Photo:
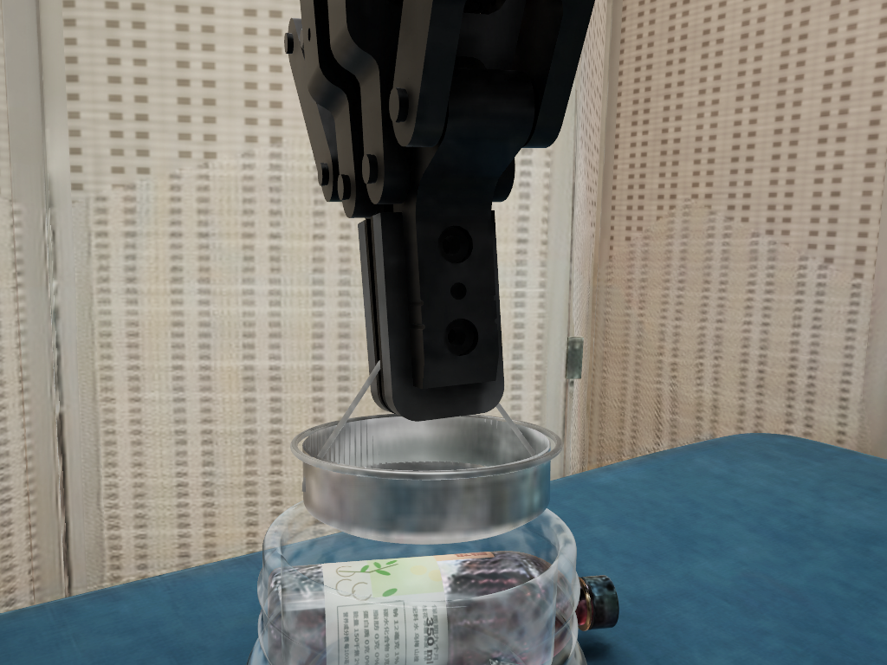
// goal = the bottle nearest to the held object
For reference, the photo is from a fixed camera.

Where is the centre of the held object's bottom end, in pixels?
(427, 507)
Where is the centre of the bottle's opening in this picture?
(420, 529)
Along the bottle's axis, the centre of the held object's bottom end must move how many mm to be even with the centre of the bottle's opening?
4.5 mm
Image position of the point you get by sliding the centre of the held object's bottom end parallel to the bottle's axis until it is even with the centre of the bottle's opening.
(426, 530)
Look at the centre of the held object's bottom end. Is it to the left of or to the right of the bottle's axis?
Right
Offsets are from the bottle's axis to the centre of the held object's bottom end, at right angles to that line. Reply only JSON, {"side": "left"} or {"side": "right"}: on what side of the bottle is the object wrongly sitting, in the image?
{"side": "right"}
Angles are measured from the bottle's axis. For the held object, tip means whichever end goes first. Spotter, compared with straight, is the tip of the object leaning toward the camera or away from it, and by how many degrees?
Toward the camera, 4.0°
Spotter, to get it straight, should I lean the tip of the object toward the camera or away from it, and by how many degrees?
Away from the camera, 4.0°
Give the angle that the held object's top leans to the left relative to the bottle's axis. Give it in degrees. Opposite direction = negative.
+1.2
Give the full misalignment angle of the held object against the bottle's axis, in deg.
4.2°
